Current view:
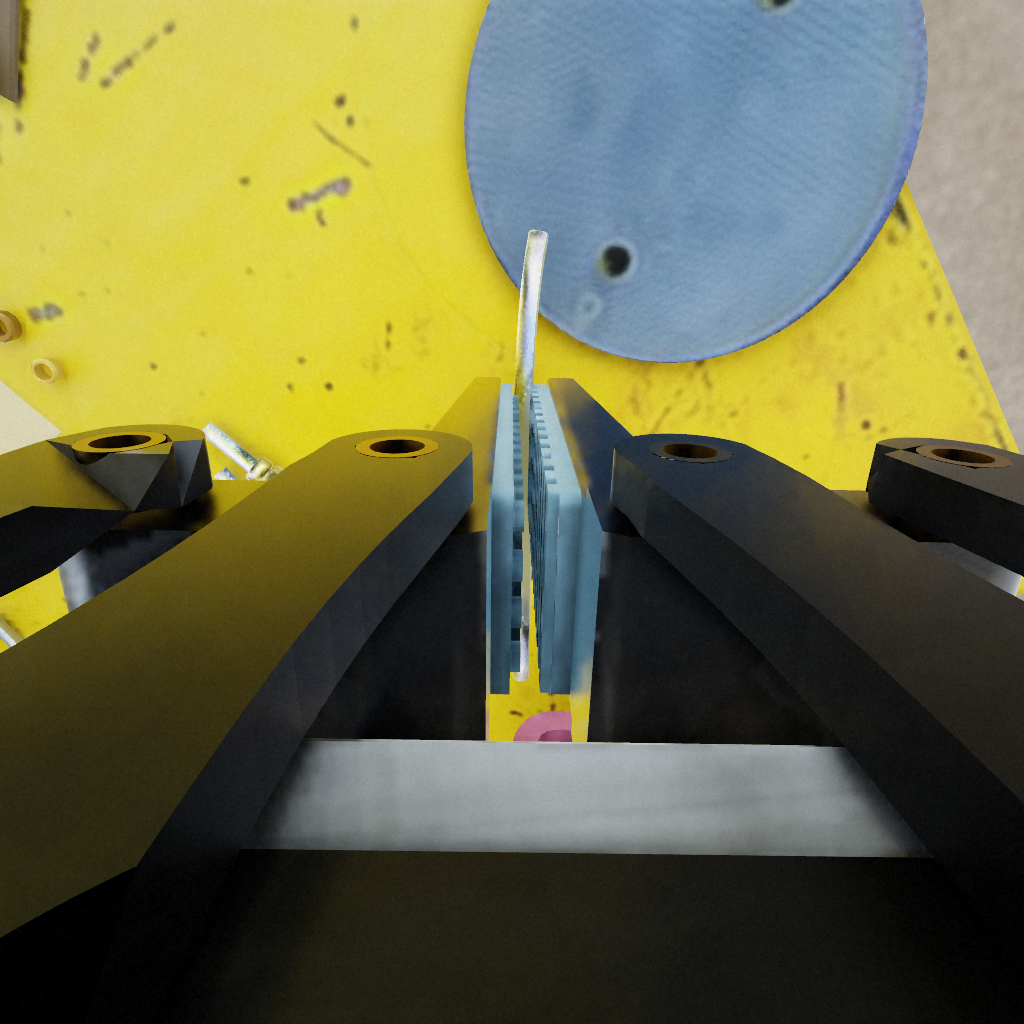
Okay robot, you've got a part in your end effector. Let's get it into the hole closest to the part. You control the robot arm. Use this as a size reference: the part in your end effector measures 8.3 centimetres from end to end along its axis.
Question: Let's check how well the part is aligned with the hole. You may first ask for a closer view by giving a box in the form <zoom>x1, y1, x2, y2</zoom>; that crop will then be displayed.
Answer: <zoom>380, 490, 690, 800</zoom>
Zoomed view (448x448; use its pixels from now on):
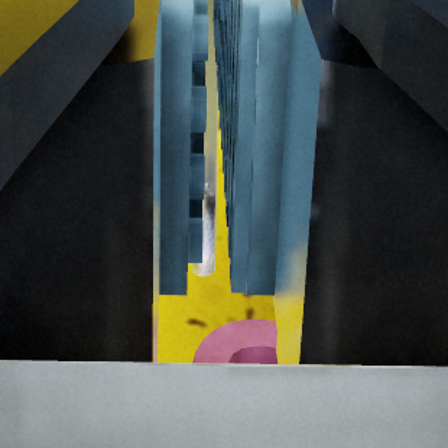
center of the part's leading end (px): (202, 271)
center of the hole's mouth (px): (261, 366)
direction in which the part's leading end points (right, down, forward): [-0.03, 0.97, 0.26]
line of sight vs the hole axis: 46°
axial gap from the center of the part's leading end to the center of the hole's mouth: 12.6 mm
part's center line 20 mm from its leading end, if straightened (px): (208, 147)
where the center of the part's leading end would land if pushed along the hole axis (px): (198, 341)

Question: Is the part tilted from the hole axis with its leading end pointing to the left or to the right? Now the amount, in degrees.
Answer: 1° right

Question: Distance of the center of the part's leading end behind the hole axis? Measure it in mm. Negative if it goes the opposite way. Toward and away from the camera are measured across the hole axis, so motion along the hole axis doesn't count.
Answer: 3.7

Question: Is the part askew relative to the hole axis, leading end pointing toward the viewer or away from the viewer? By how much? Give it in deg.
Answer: 10° toward
